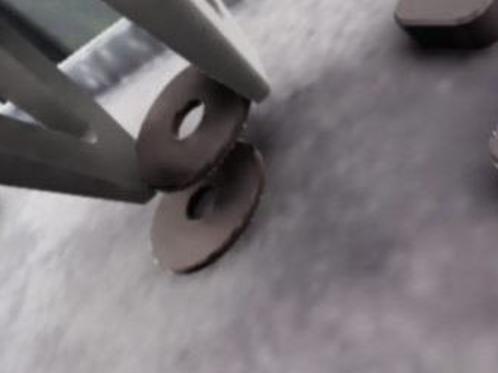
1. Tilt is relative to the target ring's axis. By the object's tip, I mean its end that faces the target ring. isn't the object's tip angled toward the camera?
no
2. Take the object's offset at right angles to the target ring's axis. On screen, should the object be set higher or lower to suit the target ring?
lower
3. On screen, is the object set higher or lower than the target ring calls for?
higher
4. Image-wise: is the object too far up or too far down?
Too far up
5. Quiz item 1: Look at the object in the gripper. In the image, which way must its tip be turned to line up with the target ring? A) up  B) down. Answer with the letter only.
B
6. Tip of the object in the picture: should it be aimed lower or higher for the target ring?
lower
